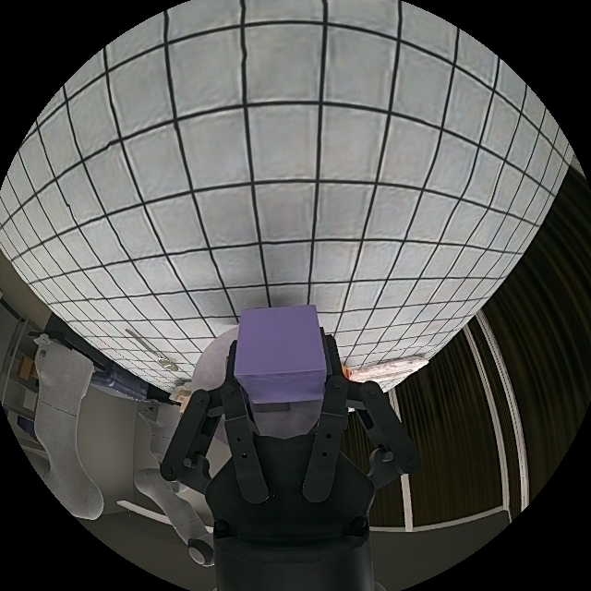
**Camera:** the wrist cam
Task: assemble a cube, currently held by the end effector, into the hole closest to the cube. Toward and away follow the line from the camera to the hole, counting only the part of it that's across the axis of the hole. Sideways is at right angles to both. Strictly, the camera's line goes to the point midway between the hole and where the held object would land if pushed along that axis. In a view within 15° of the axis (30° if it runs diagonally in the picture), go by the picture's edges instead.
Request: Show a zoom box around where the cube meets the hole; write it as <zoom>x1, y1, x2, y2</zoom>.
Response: <zoom>190, 260, 380, 450</zoom>
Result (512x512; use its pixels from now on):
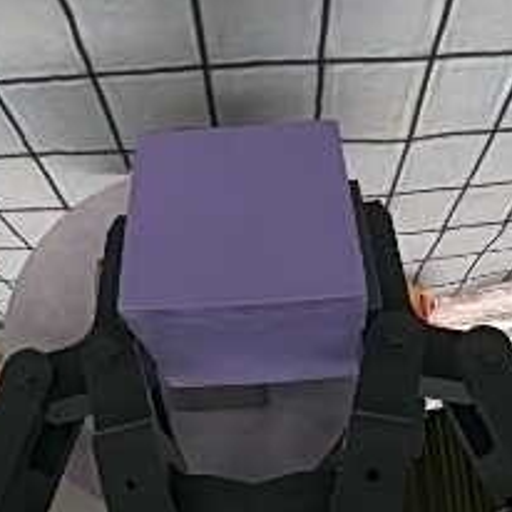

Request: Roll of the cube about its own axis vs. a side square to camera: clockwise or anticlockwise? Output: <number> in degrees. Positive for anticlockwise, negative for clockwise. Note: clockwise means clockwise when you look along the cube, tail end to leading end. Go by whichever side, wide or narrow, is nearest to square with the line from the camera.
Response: -6.6

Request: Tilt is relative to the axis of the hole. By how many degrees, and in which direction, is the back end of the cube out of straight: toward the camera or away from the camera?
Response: 8.8°, away from the camera

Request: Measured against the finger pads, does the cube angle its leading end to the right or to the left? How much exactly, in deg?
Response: Right, 0.2°
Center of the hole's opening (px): x=175, y=331
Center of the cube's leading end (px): x=260, y=306
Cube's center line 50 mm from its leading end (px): x=242, y=202
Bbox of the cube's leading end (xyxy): [168, 230, 361, 388]
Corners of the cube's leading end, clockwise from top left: x=174, y=242, x=340, y=230, x=361, y=376, x=168, y=388
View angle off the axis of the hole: 18.1°
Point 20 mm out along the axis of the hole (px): x=163, y=312
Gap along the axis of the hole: 13 mm
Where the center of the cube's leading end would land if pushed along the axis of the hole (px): x=262, y=319
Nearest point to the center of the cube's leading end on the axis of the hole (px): x=167, y=319
